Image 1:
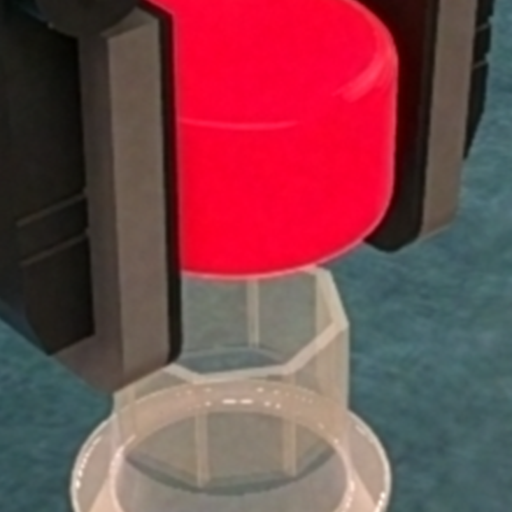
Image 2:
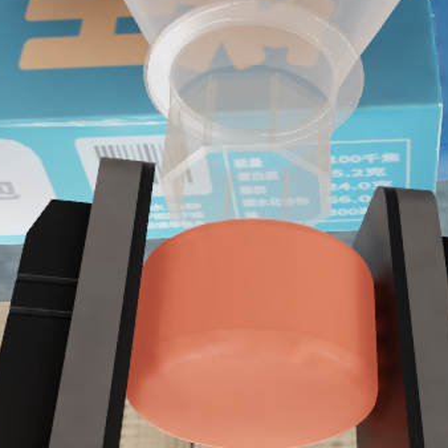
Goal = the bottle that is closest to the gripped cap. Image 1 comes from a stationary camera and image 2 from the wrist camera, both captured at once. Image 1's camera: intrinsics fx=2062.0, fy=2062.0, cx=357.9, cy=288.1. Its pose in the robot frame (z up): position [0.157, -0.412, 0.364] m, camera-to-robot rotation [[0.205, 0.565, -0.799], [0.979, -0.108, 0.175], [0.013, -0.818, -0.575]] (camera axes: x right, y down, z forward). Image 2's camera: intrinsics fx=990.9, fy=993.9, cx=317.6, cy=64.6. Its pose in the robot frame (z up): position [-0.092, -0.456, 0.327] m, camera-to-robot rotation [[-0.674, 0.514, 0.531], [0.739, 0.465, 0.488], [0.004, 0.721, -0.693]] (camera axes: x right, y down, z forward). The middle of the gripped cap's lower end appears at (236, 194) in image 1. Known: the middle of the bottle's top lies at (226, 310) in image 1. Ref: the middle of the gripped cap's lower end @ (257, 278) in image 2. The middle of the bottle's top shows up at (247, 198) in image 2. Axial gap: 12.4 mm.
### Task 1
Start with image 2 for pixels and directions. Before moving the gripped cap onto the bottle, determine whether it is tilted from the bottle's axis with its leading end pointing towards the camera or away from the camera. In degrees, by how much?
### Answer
1° towards
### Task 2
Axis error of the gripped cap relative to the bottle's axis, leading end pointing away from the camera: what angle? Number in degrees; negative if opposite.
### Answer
-1
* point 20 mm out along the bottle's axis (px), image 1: (221, 133)
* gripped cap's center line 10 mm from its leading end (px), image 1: (235, 103)
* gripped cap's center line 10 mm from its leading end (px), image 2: (253, 351)
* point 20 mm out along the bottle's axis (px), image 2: (239, 332)
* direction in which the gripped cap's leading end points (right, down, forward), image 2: [0.00, -0.73, 0.68]
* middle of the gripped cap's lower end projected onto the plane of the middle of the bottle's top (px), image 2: (261, 198)
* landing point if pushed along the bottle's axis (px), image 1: (239, 301)
